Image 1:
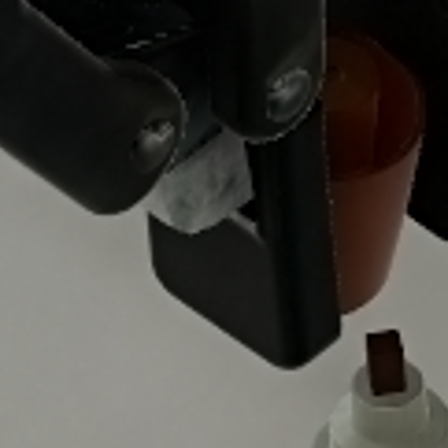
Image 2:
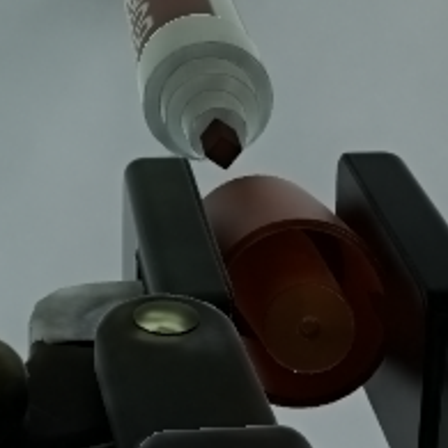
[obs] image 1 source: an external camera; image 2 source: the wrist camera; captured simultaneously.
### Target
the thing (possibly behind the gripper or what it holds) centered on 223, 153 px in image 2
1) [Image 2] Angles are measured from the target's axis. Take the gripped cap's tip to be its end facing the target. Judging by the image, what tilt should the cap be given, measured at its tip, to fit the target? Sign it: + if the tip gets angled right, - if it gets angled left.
5°

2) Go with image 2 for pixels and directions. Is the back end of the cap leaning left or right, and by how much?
Right, 5°

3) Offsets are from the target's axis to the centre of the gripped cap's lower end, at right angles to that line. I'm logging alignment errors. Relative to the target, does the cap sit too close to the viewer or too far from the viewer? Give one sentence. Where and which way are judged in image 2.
It sits too far from the viewer.

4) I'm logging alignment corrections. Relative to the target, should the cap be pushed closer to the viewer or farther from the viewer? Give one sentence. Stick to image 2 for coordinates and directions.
It should be pushed closer to the viewer.

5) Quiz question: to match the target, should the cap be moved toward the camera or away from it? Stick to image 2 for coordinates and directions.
Toward it

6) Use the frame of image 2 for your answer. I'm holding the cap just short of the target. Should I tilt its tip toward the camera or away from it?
Toward the camera.
